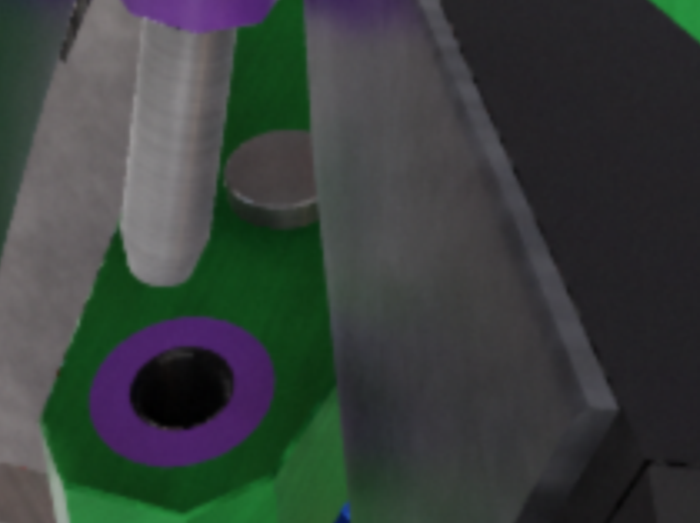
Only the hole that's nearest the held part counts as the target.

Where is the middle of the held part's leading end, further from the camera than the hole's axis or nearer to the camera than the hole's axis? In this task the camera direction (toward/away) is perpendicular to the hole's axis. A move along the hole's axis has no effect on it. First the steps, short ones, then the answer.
Leading end at (161, 265), hole at (182, 388)
Gap along the axis ≈ 17.0 mm
Pushed straight in, it lands at (183, 411)
Its miss has a component of 23.0 px nearer to the camera
Scale that way ≈ 8.13 px/mm
Offset = 23.0 / 8.13 = 2.8 mm
So: nearer
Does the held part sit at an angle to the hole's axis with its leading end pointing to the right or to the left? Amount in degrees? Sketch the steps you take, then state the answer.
Leading end at (161, 265)
20 mm back along its center line: (183, 77)
If it were straight, that would be at (132, 76)
The difference has a component of 49.9 px to the right
At about 11.72 px/mm, that's 49.9 / 11.72 = 4.3 mm
Its rear end leans asin(4.3 / 20) = 12° that way, so its leading end points to the left
So: left, 12 degrees
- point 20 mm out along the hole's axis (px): (156, 217)
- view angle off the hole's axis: 46 degrees
